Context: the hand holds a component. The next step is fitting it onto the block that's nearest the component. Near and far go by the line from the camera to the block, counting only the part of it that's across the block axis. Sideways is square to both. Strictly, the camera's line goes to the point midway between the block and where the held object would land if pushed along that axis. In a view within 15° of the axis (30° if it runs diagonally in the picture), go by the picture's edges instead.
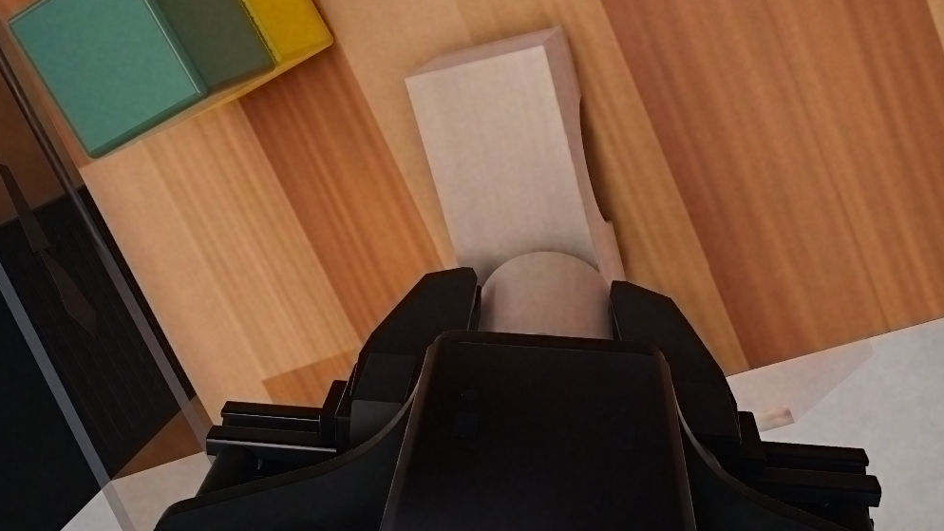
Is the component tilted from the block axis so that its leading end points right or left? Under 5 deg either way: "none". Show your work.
Leading end at [546, 312]
10 mm back along its center line: [545, 339]
If it were straight, that would be at [538, 334]
The difference has a component of 8.2 px right
At about 5.22 px/mm, that's 8.2 / 5.22 = 1.6 mm
Its back end leans asin(1.6 / 10) = 9° that way, so its leading end points left
Final answer: Left

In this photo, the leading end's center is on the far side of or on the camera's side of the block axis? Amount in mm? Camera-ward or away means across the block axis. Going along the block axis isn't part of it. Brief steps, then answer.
Leading end at [546, 312], block at [511, 208]
Gap along the axis ≈ 3.7 mm
Pushed straight on, it lands at [549, 305]
Its miss has a component of 71.7 px away from the camera
Scale that way ≈ 4.52 px/mm
Offset = 71.7 / 4.52 = 15.9 mm
Final answer: Far side, 15.9 mm

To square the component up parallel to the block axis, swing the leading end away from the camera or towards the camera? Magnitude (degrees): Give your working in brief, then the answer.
Leading end at [546, 312]
10 mm back along its center line: [545, 339]
If it were straight, that would be at [538, 334]
The difference has a component of 2.2 px away from the camera
At about 4.65 px/mm, that's 2.2 / 4.65 = 0.5 mm
Its back end leans asin(0.5 / 10) = 3° that way, so its leading end points towards the camera
Final answer: Away, 3 deg
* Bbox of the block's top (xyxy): [402, 43, 616, 355]
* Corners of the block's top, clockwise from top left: [402, 77], [544, 43], [616, 334], [482, 355]
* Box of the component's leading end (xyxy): [477, 250, 616, 370]
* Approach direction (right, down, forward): [0.19, -0.29, 0.94]
